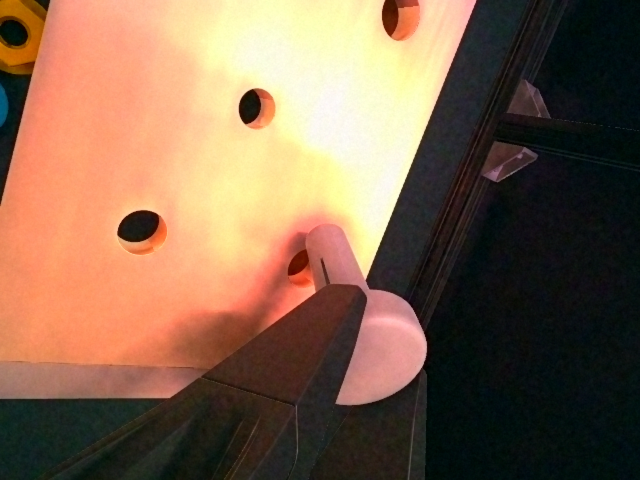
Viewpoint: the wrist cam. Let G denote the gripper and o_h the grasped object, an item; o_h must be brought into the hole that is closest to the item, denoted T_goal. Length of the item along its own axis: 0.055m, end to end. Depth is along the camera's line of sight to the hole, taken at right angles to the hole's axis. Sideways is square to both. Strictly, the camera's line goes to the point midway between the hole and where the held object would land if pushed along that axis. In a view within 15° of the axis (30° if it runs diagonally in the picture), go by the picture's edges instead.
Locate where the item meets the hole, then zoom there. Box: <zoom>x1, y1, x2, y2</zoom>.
<zoom>210, 120, 420, 330</zoom>
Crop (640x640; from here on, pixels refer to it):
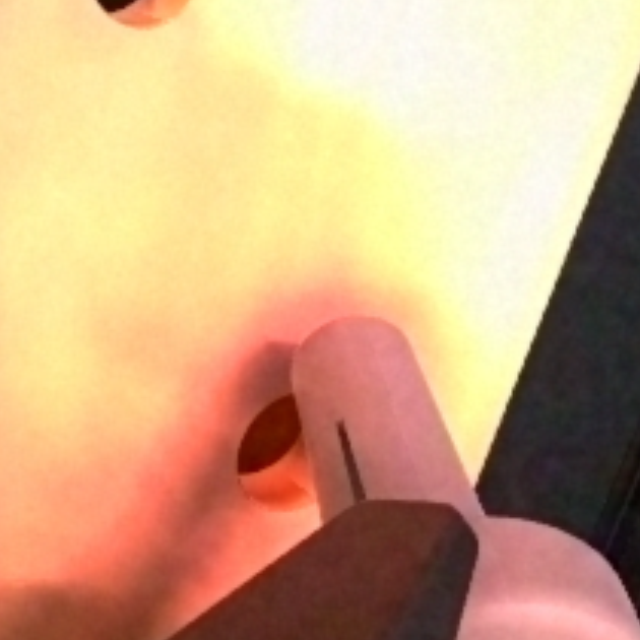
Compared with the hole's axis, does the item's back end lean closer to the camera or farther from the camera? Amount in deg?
6.0 degrees closer
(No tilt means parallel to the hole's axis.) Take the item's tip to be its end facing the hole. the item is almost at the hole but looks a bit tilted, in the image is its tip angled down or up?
its tip is angled up.
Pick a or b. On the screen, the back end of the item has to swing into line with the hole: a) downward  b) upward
b
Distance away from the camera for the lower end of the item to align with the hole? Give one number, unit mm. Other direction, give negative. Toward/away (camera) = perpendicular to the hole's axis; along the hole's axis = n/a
+9
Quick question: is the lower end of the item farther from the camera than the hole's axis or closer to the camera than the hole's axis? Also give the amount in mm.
9 mm closer
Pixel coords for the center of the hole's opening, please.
(295, 452)
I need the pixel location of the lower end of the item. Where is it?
(352, 366)
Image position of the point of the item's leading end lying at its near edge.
(310, 331)
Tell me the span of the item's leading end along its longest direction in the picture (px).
125
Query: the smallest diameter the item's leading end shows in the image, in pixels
100
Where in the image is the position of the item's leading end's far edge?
(392, 399)
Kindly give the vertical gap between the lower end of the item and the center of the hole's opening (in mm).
11
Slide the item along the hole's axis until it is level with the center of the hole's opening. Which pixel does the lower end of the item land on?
(305, 335)
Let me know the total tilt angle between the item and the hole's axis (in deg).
23.3
